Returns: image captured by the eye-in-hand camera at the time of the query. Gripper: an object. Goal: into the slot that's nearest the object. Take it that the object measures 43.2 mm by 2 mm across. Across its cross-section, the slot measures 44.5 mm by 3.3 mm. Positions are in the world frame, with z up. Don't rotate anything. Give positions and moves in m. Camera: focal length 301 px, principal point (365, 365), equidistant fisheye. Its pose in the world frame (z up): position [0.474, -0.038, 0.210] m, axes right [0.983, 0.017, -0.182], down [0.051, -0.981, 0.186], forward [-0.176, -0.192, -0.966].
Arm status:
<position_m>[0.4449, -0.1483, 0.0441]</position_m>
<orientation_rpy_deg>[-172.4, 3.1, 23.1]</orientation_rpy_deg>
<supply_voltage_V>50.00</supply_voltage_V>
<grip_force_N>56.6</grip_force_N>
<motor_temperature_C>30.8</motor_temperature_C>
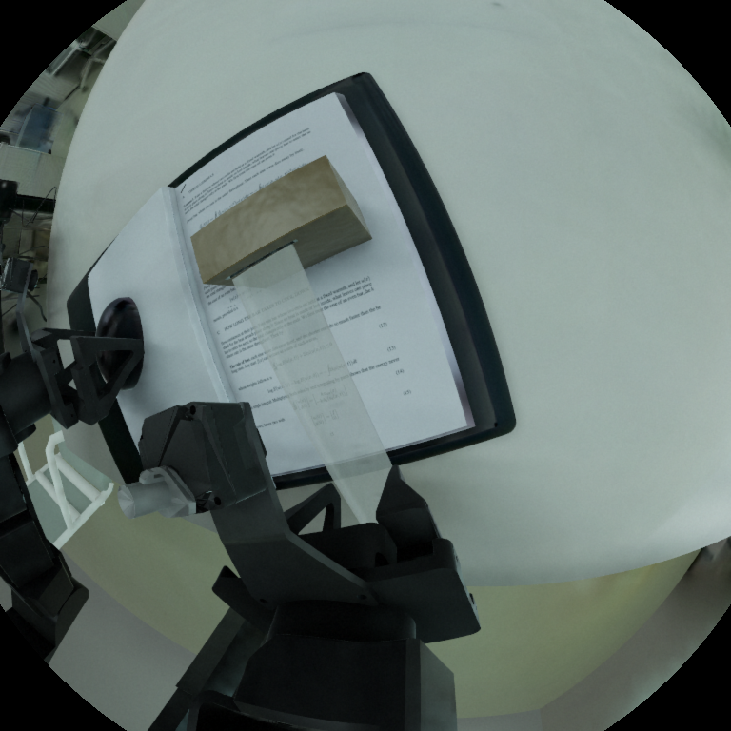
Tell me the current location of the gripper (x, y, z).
[0.4449, -0.1483, 0.0441]
